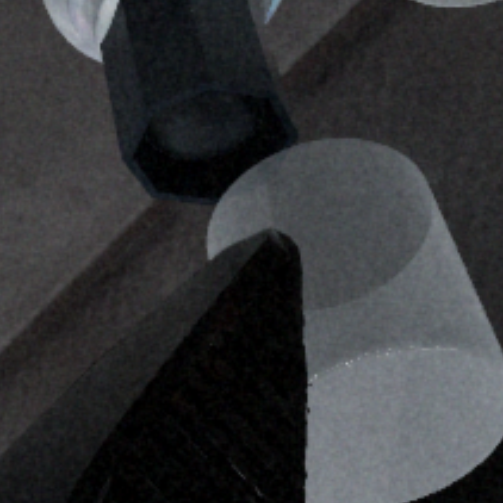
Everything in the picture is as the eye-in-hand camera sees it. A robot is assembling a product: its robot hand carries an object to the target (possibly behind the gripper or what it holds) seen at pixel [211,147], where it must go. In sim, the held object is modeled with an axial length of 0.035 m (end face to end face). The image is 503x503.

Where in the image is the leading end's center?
[321, 230]
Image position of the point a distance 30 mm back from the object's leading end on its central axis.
[377, 400]
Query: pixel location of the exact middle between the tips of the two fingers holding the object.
[360, 285]
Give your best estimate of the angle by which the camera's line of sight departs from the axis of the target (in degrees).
47°
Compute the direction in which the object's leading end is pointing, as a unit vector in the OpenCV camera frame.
[-0.21, -0.70, 0.68]
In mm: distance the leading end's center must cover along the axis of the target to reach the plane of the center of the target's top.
19.3 mm
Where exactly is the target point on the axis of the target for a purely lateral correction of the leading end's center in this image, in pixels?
[238, 250]
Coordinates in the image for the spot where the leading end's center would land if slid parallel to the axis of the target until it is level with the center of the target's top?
[289, 129]
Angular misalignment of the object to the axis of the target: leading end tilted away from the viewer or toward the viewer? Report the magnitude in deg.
Away, 8°
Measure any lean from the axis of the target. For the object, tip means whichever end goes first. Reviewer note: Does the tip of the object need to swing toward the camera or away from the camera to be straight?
The tip needs to swing 8° toward the camera.
